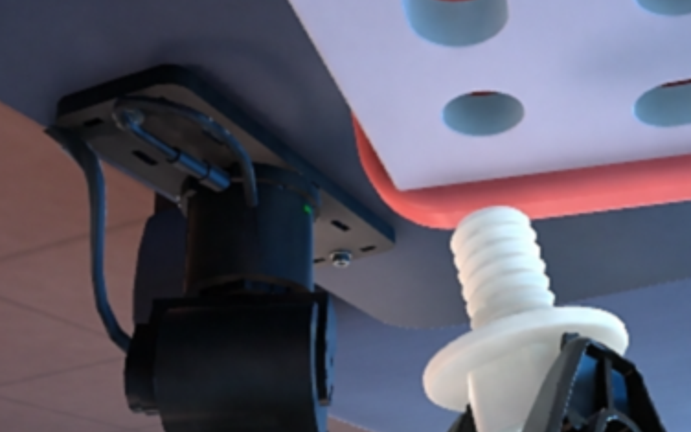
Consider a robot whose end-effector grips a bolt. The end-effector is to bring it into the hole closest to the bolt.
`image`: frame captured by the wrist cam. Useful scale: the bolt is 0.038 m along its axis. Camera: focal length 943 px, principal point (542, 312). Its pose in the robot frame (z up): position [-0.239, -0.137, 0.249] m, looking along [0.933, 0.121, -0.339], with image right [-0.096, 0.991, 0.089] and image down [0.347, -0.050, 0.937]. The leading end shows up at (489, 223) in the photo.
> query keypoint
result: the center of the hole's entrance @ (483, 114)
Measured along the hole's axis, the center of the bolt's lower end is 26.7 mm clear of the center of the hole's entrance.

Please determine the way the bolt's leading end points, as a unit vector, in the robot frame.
[0.10, -0.16, -0.98]
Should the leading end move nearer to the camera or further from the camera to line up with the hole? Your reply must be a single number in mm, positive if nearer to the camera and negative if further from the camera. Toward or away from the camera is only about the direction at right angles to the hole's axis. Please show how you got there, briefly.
Leading end at (489, 223), hole at (483, 114)
Gap along the axis ≈ 26.7 mm
Pushed straight in, it lands at (478, 88)
Its miss has a component of 26.9 px nearer to the camera
Scale that way ≈ 3.02 px/mm
Offset = 26.9 / 3.02 = 8.9 mm
Answer: -8.9
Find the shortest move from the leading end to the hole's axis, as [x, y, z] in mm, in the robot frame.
[8.8, 1.2, 0.0]
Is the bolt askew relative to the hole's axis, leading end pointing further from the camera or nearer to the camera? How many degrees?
5° further
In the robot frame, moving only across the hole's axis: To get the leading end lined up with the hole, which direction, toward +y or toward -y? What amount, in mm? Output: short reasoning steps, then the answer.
Move to the right ≈ 0.5 mm, along [-0.08, 1.00, 0.00]
Move further from the camera ≈ 8.9 mm, along [1.00, 0.08, 0.00]
y: 0.5 × 1.0 + 8.9 × 0.08 = 1.2 mm
Answer: 1.2 mm +y
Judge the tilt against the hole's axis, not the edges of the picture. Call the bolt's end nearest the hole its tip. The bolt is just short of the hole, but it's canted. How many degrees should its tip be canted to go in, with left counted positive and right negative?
-9°
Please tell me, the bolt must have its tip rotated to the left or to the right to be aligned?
To the right.
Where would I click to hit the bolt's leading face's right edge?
(526, 215)
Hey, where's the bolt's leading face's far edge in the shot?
(491, 242)
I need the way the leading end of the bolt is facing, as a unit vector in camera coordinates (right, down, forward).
[-0.25, -0.88, 0.41]
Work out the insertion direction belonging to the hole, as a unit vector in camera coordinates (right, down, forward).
[-0.09, -0.94, 0.34]
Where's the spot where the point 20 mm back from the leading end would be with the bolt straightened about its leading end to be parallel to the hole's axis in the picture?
(497, 335)
